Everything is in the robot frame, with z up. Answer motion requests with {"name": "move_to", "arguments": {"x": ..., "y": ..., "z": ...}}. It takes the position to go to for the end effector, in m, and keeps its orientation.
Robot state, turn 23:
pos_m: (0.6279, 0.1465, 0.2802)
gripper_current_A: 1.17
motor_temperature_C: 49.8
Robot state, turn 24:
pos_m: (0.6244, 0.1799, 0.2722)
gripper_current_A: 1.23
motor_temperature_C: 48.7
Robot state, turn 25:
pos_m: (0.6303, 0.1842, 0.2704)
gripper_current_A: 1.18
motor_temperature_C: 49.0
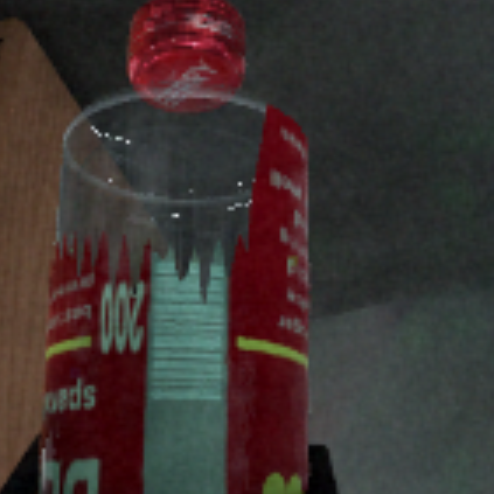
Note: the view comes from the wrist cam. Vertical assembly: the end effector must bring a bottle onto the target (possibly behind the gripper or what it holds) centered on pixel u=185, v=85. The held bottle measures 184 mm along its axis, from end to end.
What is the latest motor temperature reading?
49.0 C
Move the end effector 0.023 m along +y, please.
{"name": "move_to", "arguments": {"x": 0.6303, "y": 0.2072, "z": 0.2704}}
